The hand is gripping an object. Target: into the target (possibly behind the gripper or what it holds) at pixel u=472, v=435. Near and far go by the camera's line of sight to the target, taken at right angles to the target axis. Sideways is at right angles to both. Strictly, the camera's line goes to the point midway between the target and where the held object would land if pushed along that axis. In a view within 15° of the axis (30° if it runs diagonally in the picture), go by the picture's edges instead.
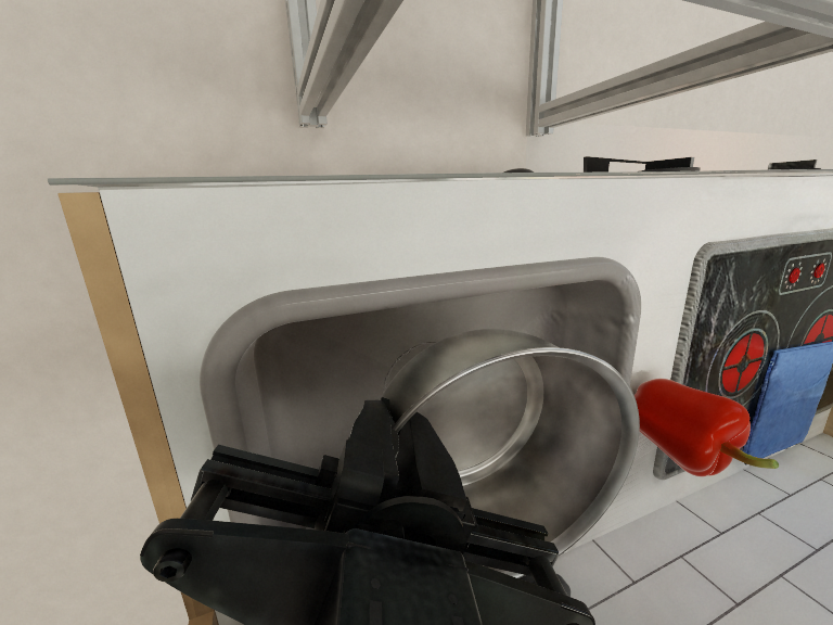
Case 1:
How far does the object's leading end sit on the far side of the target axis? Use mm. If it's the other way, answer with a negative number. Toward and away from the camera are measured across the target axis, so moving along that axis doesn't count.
-23
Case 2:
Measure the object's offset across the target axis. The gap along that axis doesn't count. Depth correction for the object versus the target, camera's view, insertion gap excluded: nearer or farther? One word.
farther
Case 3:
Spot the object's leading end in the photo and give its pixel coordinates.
x=462, y=410
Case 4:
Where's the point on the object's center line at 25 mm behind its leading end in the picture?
x=484, y=441
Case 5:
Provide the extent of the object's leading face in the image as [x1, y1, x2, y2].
[383, 336, 532, 477]
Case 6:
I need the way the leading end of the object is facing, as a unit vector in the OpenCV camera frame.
[-0.29, -0.31, 0.91]
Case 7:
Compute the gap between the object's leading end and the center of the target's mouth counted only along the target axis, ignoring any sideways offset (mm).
6 mm
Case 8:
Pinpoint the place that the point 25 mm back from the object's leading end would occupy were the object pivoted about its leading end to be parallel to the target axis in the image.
x=489, y=438
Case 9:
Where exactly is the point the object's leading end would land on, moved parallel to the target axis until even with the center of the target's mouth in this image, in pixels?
x=456, y=404
